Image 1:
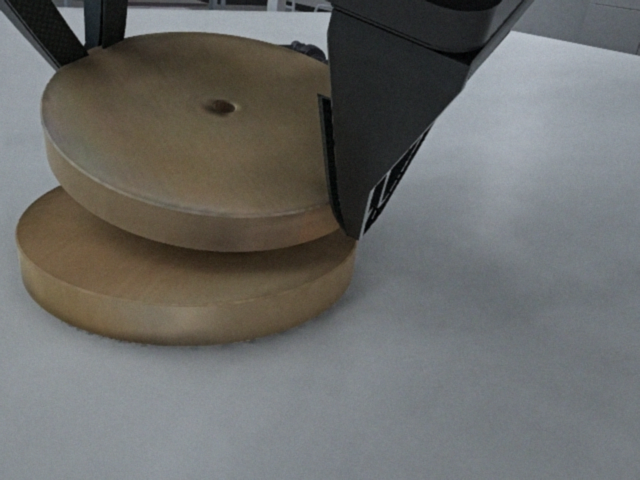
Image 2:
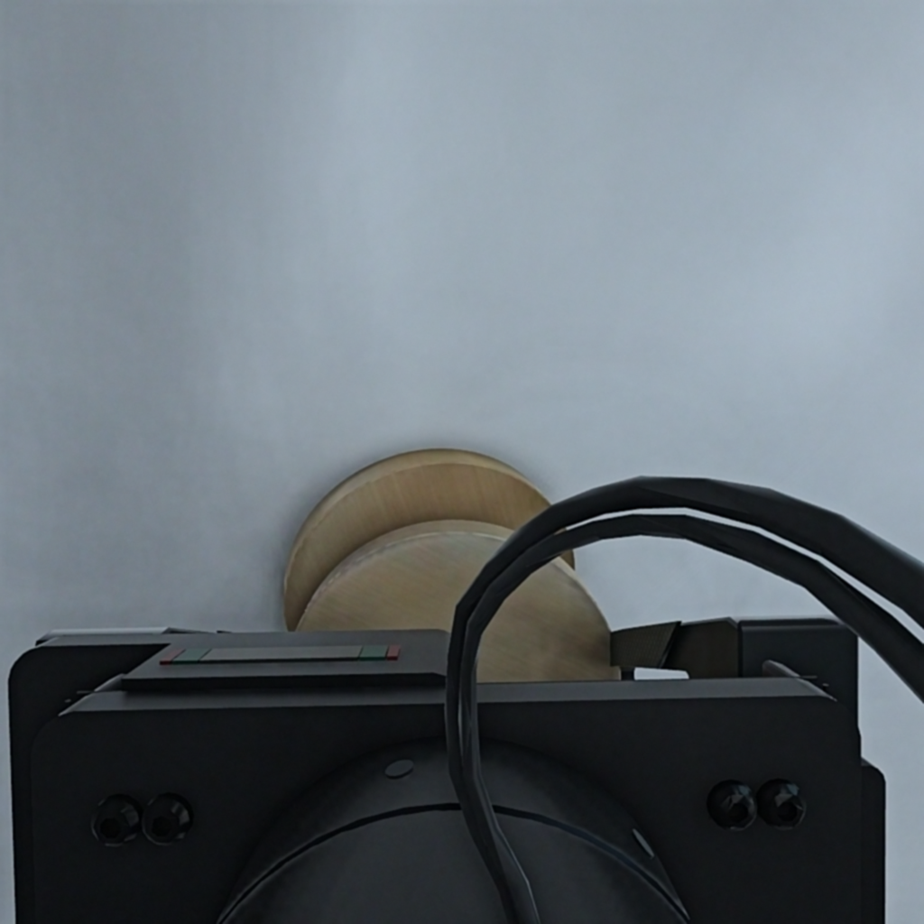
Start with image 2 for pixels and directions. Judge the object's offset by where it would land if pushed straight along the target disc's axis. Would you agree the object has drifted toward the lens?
No

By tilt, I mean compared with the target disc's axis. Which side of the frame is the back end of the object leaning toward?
Left

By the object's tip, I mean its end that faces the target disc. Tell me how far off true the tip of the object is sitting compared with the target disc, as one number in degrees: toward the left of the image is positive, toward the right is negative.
-9°

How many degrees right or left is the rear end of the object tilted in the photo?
9° left.

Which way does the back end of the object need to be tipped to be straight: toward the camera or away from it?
The back end needs to be tipped away from the camera.

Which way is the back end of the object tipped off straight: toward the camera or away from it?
The back end is tipped toward the camera.
